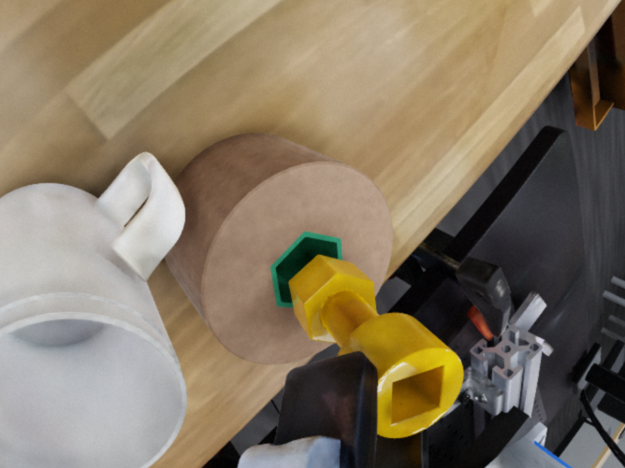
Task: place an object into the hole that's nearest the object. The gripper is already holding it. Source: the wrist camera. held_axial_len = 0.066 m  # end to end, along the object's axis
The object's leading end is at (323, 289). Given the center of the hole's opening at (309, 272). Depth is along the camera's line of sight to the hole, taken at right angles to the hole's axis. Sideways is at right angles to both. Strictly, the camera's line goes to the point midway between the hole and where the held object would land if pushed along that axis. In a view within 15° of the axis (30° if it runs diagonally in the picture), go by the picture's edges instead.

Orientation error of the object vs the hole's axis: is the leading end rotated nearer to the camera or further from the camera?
Further
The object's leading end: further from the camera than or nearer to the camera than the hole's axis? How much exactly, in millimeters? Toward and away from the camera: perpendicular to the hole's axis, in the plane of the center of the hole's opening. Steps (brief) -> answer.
Leading end at (323, 289), hole at (309, 272)
Gap along the axis ≈ 6.7 mm
Pushed straight in, it lands at (313, 281)
Its miss has a component of 8.8 px further from the camera
Scale that way ≈ 1.94 px/mm
Offset = 8.8 / 1.94 = 4.5 mm
Answer: 4.5 mm further
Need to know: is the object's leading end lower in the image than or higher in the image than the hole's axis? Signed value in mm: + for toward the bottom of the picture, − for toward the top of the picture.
1.5
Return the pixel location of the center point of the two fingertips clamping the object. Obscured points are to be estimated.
(363, 400)
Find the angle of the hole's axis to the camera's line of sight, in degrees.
43
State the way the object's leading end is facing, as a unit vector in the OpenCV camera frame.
[-0.40, -0.25, 0.88]
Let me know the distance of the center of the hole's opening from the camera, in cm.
16.7 cm
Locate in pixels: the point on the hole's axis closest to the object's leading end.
(319, 280)
